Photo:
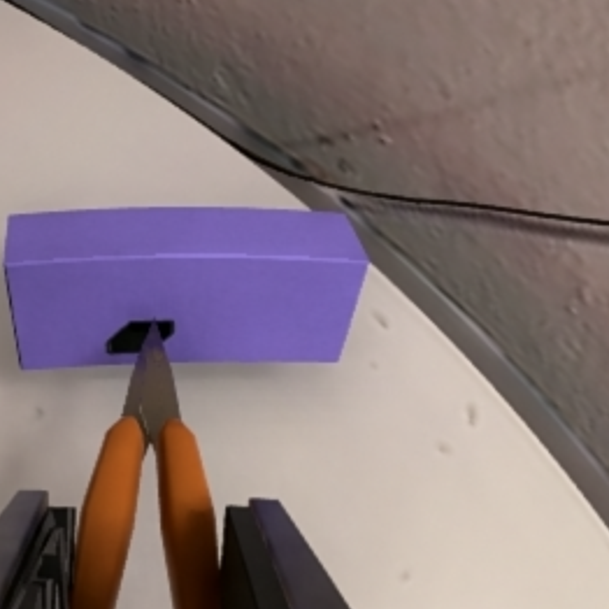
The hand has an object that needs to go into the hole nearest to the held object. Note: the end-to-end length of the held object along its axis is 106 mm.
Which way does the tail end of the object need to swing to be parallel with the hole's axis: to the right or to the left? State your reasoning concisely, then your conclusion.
Leading end at (153, 318)
50 mm back along its center line: (146, 567)
If it were straight, that would be at (185, 566)
The difference has a component of 38.8 px to the left
At about 7.58 px/mm, that's 38.8 / 7.58 = 5.1 mm
Its tail end leans asin(5.1 / 50) = 6° that way, so its leading end points to the right
Final answer: right

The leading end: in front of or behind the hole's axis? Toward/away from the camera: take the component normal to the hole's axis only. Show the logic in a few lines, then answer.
Leading end at (153, 318), hole at (140, 337)
Gap along the axis ≈ 1.7 mm
Pushed straight in, it lands at (152, 312)
Its miss has a component of 23.2 px toward the viewer
Scale that way ≈ 4.15 px/mm
Offset = 23.2 / 4.15 = 5.6 mm
Final answer: in front
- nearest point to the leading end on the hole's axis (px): (140, 343)
